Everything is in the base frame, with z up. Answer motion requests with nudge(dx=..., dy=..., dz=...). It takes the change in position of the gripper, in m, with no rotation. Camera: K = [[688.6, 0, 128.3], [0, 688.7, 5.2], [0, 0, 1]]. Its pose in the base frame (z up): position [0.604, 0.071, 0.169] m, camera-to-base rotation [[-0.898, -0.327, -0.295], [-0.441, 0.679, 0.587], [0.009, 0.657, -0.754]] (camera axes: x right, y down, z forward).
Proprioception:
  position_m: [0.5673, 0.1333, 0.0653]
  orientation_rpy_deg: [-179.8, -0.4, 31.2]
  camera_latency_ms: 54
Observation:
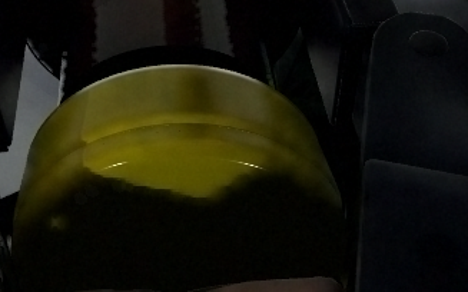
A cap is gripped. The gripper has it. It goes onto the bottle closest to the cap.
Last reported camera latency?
54 ms
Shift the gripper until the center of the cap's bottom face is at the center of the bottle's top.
nudge(dx=-0.0001, dy=0.0007, dz=-0.0100)
